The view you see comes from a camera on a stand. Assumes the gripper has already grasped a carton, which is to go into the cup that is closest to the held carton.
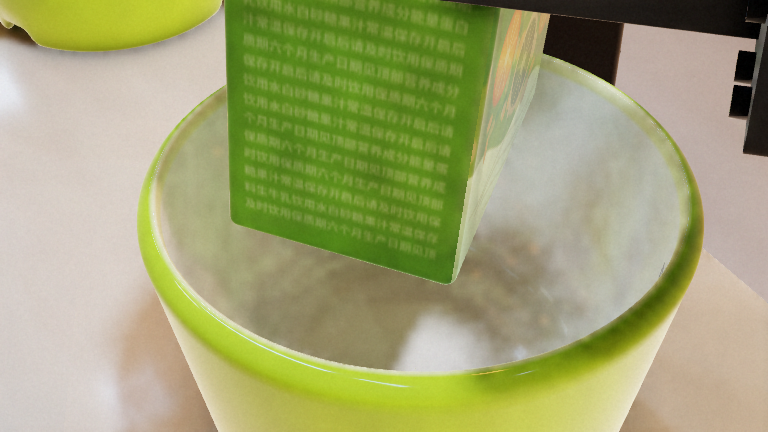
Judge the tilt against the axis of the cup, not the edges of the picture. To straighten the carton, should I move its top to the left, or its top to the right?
Top to the left

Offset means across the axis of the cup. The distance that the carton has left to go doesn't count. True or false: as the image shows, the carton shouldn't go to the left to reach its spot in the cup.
True

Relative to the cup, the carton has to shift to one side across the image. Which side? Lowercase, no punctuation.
right

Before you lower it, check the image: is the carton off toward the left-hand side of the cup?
Yes
